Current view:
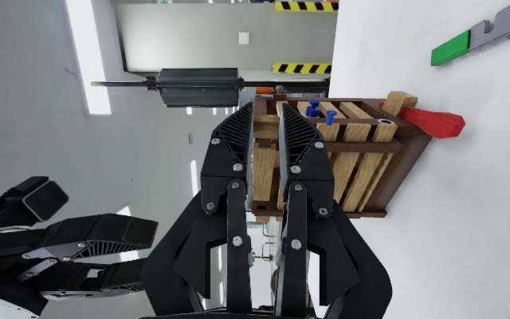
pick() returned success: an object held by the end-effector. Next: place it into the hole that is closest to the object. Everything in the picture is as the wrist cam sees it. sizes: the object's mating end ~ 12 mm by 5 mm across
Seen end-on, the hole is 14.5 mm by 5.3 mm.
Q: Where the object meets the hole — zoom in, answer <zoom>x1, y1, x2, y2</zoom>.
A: <zoom>230, 130, 330, 230</zoom>
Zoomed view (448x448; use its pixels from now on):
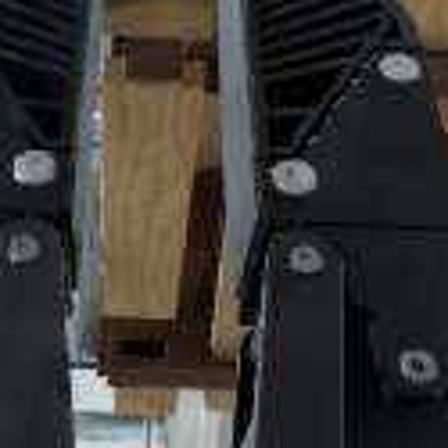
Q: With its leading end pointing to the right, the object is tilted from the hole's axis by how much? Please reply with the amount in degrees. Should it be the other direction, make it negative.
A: -0.6
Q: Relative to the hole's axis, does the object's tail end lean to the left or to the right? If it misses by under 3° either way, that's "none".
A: none
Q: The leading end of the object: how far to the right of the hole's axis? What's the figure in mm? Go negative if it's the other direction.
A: -2
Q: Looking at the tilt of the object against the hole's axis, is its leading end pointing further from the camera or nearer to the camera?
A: further
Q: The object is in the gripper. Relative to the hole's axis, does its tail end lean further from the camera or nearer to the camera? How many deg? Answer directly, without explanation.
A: 13.9° nearer
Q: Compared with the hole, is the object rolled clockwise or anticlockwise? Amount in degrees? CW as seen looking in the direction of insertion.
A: Unclear from this view: probably between 6.0° clockwise and 24.0° anticlockwise. I'd look again from closer, or from another side.
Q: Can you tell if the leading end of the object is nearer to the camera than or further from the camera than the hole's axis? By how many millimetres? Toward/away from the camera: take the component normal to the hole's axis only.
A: 3 mm nearer
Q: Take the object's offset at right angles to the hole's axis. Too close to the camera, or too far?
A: Too close.
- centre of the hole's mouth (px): [143, 348]
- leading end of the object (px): [138, 320]
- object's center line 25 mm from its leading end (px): [140, 280]
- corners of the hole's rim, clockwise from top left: [122, 340], [165, 342], [165, 356], [121, 354]
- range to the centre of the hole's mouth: 27.1 cm
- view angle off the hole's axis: 39.5°
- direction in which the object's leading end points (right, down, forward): [0.00, 0.66, 0.76]
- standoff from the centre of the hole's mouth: 16 mm
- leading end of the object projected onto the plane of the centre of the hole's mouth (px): [137, 354]
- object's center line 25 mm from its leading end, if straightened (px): [140, 264]
